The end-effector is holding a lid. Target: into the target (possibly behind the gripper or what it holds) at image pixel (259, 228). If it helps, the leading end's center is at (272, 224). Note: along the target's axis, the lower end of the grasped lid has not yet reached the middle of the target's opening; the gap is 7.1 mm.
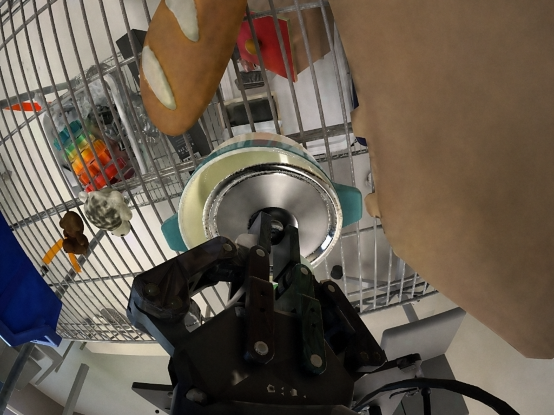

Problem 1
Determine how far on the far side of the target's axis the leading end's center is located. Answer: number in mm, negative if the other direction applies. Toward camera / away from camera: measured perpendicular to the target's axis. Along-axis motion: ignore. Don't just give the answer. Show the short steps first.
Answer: Leading end at (272, 224), target at (259, 228)
Gap along the axis ≈ 7.1 mm
Pushed straight in, it lands at (272, 219)
Its miss has a component of 9.1 px toward the camera
Scale that way ≈ 1.12 px/mm
Offset = 9.1 / 1.12 = 8.1 mm
So: -8.1
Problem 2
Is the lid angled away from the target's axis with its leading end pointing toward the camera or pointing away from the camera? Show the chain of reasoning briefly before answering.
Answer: If it were straight, the lid would be seen about 34° from end-on
It's seen about 37° from end-on
Its tail end leans 37 - 34 = 3° away from the camera, so its leading end points toward the camera
So: Toward
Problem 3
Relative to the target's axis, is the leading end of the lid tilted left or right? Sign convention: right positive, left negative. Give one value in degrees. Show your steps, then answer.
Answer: Leading end at (272, 224)
10 mm back along its center line: (272, 233)
If it were straight, that would be at (272, 232)
The difference has a component of 0.2 px left
At about 1.47 px/mm, that's 0.2 / 1.47 = 0.1 mm
Its tail end leans asin(0.1 / 10) = 1° that way, so its leading end points right
So: 1
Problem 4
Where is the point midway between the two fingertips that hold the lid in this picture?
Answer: (272, 229)
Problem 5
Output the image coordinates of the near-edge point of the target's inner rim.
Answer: (258, 150)
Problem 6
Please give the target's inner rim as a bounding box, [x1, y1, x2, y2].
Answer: [180, 151, 337, 283]
